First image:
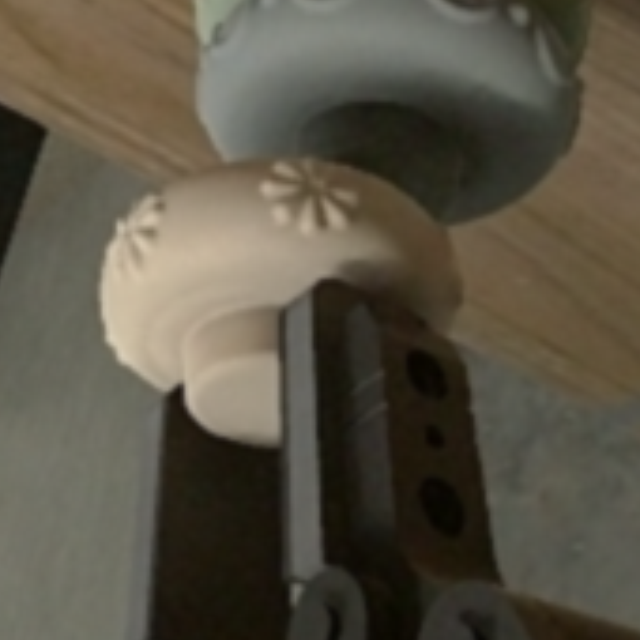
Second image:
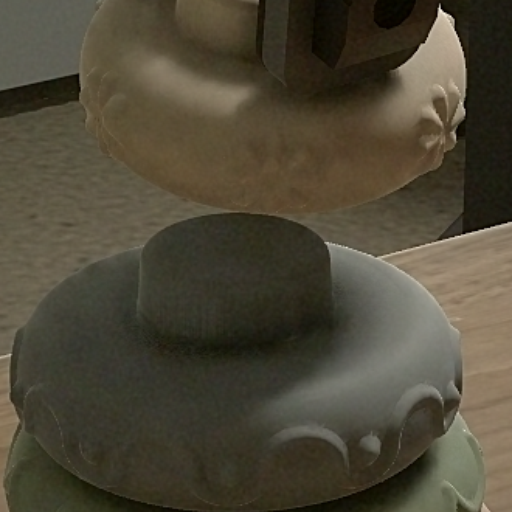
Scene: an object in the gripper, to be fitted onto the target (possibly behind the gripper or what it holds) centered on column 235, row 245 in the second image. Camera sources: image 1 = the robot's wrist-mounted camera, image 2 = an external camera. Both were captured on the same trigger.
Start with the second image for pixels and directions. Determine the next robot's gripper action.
Swing the object's back end 3° left and 10° away from the camera, pivoting on its leading end. Shift the object 4.6 mm left and 12.3 mm toward the camera. Then guide it straight on.
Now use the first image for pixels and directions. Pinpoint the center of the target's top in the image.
(371, 197)
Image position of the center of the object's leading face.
(277, 252)
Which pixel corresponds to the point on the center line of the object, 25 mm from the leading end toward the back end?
(277, 398)
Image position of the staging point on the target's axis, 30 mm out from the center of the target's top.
(350, 372)
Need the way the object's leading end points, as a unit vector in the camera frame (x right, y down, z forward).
[0.04, -0.78, 0.62]
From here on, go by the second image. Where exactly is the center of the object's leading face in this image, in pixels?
(269, 128)
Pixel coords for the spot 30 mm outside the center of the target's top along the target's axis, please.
(234, 34)
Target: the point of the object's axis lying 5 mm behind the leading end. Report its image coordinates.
(271, 96)
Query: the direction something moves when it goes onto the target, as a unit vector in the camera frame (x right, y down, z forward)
[0.01, 0.90, 0.43]
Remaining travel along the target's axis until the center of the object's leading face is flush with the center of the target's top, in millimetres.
12.1 mm
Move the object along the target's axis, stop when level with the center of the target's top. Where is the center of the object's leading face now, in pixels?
(269, 209)
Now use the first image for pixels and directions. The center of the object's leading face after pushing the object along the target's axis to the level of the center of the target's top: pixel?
(288, 187)
